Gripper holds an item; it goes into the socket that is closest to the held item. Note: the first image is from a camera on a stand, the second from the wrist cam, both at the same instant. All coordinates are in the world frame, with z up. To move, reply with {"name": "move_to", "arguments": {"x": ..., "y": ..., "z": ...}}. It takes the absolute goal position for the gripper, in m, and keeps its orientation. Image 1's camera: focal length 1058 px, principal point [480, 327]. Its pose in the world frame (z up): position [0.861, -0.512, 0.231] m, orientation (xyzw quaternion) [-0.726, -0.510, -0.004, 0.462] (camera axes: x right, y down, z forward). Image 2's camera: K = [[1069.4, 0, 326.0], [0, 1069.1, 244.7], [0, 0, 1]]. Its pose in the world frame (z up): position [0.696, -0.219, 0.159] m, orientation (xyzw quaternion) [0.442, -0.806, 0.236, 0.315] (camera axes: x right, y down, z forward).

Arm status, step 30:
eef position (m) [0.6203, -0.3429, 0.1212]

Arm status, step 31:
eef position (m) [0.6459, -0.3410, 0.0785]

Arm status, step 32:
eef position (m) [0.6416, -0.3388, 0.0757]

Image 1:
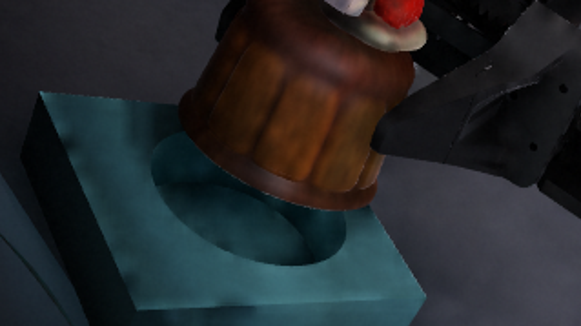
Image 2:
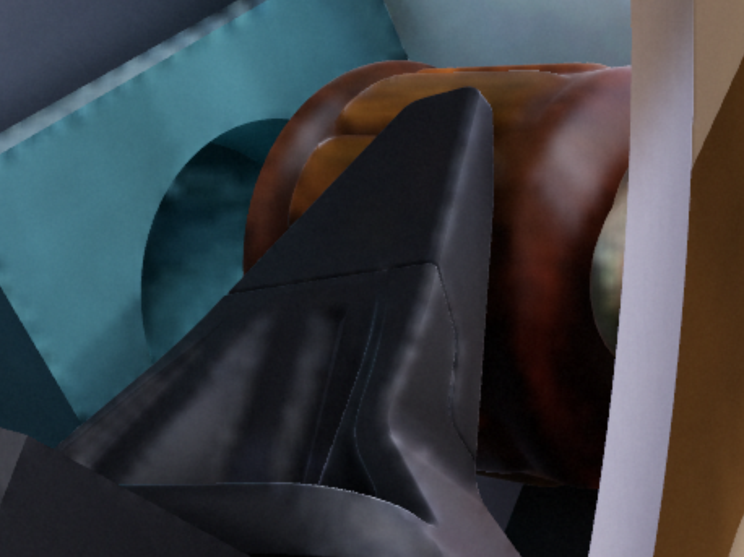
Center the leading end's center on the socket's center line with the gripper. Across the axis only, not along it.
{"name": "move_to", "arguments": {"x": 0.6368, "y": -0.3369, "z": 0.0757}}
